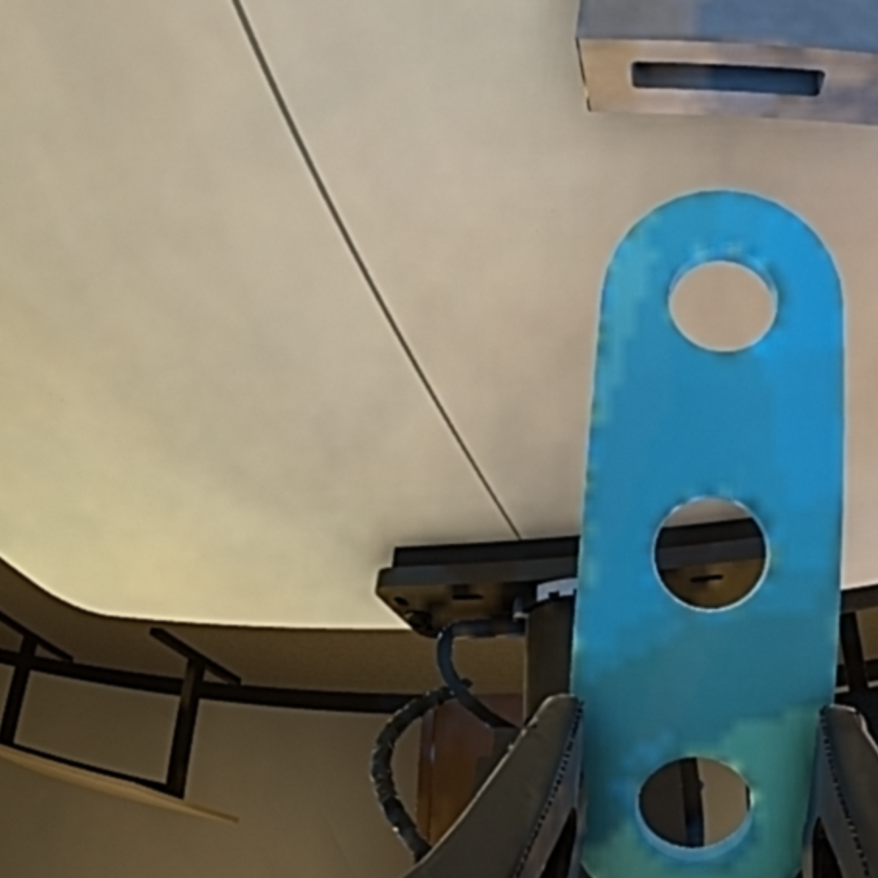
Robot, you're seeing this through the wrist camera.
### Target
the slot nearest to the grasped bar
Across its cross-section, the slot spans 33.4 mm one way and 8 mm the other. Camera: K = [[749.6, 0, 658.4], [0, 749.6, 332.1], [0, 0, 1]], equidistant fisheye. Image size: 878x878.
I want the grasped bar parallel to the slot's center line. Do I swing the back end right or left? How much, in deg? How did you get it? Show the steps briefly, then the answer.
Leading end at (726,197)
50 mm back along its center line: (711,536)
If it were straight, that would be at (717,537)
The difference has a component of 5.7 px left
At about 7.48 px/mm, that's 5.7 / 7.48 = 0.8 mm
Its back end leans asin(0.8 / 50) = 1° that way, so its leading end points right
Answer: 1 degree right
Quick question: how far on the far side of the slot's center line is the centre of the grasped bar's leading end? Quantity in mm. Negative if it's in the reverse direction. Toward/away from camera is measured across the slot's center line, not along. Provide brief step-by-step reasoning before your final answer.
Leading end at (726,197), slot at (727,78)
Gap along the axis ≈ 26.2 mm
Pushed straight in, it lands at (726,60)
Its miss has a component of 17.4 px toward the camera
Scale that way ≈ 3.46 px/mm
Offset = 17.4 / 3.46 = 5.0 mm
Answer: -5.0
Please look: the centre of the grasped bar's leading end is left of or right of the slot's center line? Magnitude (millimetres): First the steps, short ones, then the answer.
Leading end at (726,197), slot at (727,78)
Gap along the axis ≈ 26.2 mm
Pushed straight in, it lands at (726,60)
Its miss has a component of 0.5 px left
Scale that way ≈ 5.87 px/mm
Offset = 0.5 / 5.87 = 0.1 mm
Answer: 0.1 mm left
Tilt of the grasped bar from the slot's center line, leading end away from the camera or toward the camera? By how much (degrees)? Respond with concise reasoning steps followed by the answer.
If it were straight, the grasped bar would be seen about 63° from end-on
It's seen about 62° from end-on
Its back end leans 63 - 62 = 1° toward the camera, so its leading end points away from the camera
Answer: 1 degree away
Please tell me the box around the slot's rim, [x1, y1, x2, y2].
[629, 61, 826, 96]
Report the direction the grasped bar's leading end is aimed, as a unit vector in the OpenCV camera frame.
[0.06, -0.95, 0.30]
